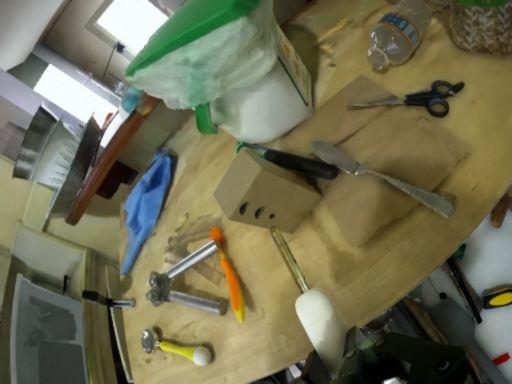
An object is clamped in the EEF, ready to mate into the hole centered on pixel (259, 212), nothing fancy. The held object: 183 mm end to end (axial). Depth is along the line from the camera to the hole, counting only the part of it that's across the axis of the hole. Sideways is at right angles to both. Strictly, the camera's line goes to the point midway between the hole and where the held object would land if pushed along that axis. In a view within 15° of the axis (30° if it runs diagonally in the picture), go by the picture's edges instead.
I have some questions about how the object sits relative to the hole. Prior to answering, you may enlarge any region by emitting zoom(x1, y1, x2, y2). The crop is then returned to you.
zoom(220, 170, 320, 270)
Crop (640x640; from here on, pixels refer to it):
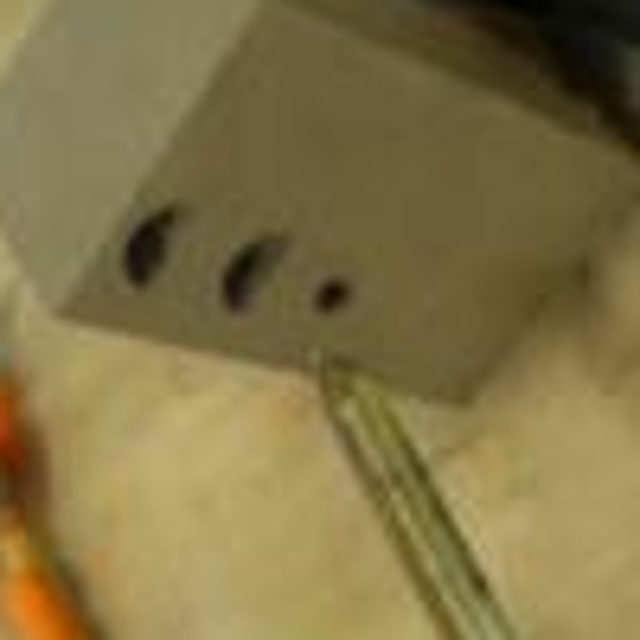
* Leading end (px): (320, 354)
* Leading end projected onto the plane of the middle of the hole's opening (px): (231, 239)
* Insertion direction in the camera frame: [-0.46, -0.54, 0.71]
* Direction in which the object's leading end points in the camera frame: [-0.38, -0.67, 0.63]

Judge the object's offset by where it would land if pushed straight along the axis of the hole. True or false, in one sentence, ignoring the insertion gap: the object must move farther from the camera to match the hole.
True, it must move farther from the camera.

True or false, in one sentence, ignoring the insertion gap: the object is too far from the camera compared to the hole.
False, it is not too far from the camera.
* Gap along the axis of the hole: 27 mm

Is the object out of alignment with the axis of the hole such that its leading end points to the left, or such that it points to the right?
Right

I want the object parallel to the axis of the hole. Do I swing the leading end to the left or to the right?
Left

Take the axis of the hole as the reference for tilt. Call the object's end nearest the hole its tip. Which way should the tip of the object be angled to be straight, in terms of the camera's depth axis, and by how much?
Away from the camera, 5.5°

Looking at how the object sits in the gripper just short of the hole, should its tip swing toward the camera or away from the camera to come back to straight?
Its tip should swing 5.5° away from the camera.
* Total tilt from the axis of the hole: 9.5 degrees
